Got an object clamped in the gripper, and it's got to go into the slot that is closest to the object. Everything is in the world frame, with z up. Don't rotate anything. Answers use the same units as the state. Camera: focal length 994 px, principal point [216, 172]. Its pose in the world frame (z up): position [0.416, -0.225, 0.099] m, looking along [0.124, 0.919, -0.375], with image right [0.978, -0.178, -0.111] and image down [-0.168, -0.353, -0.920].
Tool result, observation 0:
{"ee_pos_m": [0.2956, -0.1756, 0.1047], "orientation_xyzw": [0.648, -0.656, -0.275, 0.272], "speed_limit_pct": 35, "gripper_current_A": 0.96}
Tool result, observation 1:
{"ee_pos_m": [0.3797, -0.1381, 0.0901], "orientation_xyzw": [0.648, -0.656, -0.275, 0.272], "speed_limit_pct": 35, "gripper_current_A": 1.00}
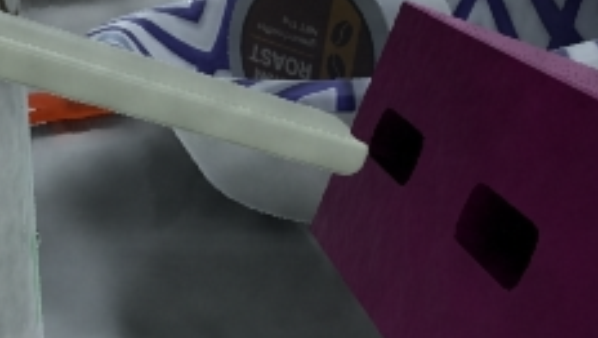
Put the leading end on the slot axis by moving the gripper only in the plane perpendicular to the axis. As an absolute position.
[0.3780, -0.1398, 0.0867]

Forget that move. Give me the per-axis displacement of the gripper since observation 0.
[0.0841, 0.0375, -0.0146]
